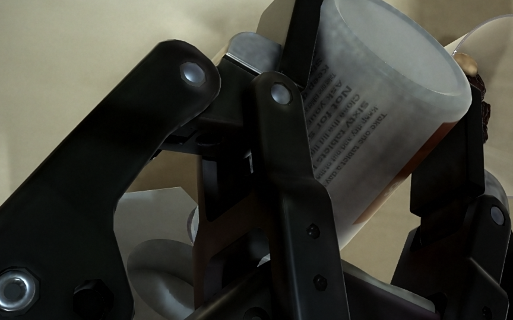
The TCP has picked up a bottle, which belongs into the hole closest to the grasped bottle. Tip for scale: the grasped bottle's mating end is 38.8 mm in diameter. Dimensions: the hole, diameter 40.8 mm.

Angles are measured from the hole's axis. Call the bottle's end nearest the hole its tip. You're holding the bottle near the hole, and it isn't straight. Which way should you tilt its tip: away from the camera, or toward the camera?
toward
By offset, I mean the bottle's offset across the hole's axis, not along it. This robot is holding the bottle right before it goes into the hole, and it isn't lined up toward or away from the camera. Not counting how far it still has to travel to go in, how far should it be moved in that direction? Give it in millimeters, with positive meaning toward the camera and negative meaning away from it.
+2.3 mm
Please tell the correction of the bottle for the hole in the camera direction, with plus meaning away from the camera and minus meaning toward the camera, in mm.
-2.3 mm
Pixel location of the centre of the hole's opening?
(186, 281)
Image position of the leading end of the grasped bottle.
(240, 243)
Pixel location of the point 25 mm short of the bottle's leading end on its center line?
(280, 192)
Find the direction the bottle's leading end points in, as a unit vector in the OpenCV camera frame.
[-0.56, 0.72, 0.41]
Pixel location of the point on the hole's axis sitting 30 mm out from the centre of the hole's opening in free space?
(232, 210)
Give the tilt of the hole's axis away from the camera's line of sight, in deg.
56.0
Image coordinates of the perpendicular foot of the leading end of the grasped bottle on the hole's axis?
(218, 232)
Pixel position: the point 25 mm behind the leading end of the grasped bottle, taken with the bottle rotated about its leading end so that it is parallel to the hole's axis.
(280, 182)
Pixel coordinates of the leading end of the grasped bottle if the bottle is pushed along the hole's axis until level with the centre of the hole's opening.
(209, 291)
